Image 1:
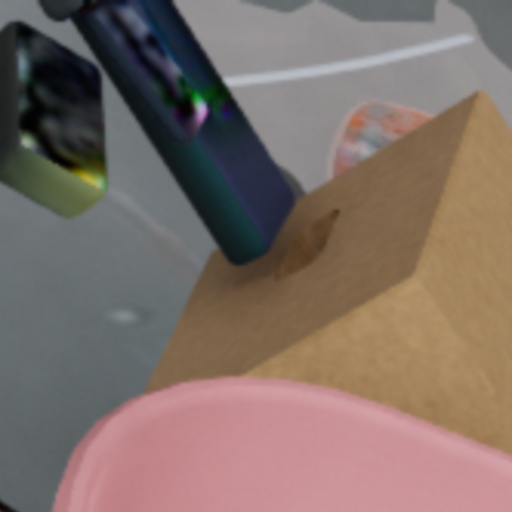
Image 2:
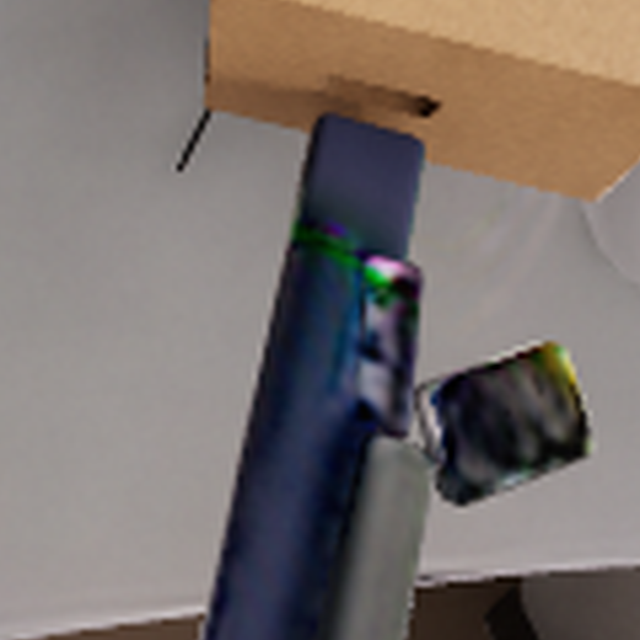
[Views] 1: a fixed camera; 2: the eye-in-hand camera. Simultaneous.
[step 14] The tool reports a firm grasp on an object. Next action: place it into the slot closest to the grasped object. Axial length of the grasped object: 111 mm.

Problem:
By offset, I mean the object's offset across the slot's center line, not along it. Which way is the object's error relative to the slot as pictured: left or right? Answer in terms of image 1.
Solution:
Left
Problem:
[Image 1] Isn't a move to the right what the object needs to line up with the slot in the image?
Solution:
Yes
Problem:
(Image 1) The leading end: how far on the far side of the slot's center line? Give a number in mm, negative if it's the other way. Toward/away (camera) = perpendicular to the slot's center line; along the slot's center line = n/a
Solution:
1.0
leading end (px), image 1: [268, 238]
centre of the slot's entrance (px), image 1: [306, 246]
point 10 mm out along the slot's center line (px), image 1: [255, 173]
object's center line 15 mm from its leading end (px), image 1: [196, 125]
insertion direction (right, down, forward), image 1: [0.56, 0.74, 0.37]
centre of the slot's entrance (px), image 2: [378, 96]
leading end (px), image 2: [370, 128]
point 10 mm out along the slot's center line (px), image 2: [361, 174]
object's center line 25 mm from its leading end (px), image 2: [327, 335]
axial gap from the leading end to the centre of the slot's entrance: 3.0 mm
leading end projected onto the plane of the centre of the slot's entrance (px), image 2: [375, 105]
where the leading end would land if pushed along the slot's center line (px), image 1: [283, 260]
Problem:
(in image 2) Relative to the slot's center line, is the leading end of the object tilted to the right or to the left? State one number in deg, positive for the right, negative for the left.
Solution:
0
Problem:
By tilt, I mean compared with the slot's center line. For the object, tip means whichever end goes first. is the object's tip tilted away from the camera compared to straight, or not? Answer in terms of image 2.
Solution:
yes
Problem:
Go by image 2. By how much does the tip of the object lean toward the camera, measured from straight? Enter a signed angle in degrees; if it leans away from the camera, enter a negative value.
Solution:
-3°
